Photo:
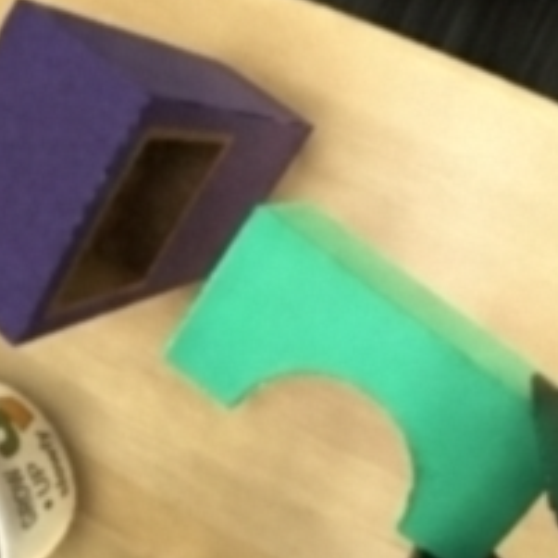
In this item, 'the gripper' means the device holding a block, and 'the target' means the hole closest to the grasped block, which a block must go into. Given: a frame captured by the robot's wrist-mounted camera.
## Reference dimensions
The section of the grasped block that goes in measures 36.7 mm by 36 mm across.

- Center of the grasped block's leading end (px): (239, 272)
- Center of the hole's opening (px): (144, 219)
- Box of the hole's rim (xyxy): [54, 137, 226, 308]
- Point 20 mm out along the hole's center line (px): (212, 272)
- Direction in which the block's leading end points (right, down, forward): [-0.81, -0.59, 0.02]
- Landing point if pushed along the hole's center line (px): (150, 203)
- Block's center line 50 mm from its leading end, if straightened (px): (430, 413)

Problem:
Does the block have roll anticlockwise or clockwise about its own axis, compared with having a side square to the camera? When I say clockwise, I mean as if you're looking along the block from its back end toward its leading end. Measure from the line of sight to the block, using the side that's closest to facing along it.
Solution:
Anticlockwise

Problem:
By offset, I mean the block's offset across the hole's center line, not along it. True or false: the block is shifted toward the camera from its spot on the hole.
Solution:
True

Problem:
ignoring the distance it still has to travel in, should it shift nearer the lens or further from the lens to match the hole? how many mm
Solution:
further from the lens, 3.4 mm

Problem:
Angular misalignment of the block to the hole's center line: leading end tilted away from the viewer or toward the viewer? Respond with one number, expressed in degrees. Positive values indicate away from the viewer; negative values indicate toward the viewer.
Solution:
0
